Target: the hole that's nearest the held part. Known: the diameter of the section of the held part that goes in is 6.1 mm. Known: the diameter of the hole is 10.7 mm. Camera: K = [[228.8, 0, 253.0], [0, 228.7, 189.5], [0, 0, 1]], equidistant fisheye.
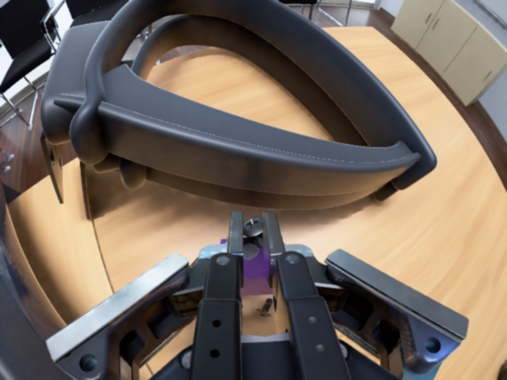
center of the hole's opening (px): [249, 251]
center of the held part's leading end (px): [260, 244]
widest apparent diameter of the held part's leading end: 10 px
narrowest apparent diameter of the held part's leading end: 8 px
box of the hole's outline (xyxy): [240, 243, 257, 258]
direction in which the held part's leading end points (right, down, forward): [0.28, 0.78, 0.57]
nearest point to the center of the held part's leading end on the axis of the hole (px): [248, 249]
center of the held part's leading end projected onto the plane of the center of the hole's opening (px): [261, 246]
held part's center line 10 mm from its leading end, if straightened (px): [257, 234]
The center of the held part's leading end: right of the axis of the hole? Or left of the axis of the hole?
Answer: right
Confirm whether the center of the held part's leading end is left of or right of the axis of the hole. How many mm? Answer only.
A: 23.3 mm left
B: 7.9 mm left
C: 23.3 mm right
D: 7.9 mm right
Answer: D
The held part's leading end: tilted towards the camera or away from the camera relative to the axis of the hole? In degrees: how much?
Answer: 7° towards
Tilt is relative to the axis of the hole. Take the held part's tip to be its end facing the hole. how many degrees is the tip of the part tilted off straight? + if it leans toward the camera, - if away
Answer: +7°
